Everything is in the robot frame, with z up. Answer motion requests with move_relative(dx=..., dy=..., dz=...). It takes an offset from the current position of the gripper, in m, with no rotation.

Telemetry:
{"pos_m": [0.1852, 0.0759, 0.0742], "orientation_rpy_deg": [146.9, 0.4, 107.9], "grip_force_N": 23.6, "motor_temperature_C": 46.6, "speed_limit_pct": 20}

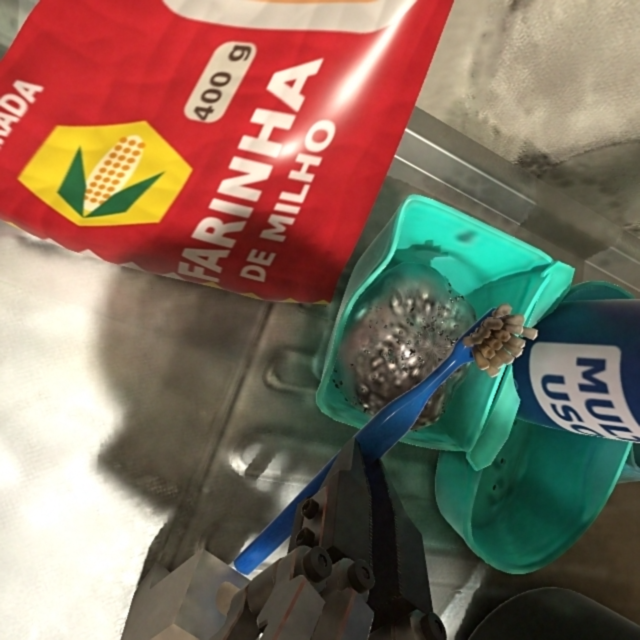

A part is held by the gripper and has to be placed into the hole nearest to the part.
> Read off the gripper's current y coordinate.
0.0759
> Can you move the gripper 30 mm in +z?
move_relative(dx=0.0000, dy=0.0000, dz=0.0300)
